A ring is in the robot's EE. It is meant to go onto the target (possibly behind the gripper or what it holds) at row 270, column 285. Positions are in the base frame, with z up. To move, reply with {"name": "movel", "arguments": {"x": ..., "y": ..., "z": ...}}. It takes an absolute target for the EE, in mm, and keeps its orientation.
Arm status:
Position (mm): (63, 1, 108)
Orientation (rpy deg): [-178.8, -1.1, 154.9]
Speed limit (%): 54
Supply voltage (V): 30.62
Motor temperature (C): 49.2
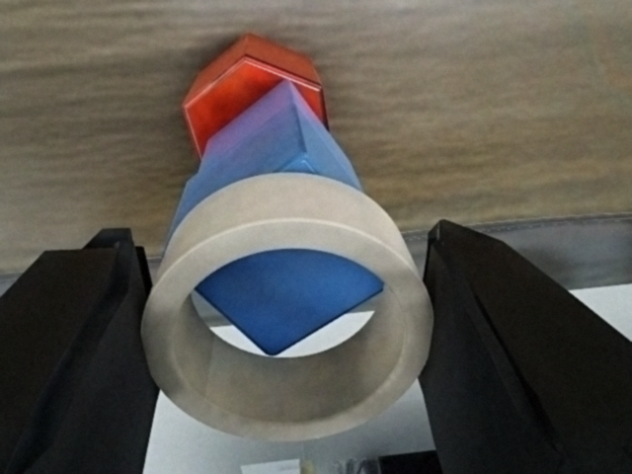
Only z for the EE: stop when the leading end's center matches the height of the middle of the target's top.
{"name": "movel", "arguments": {"x": 63, "y": 1, "z": 107}}
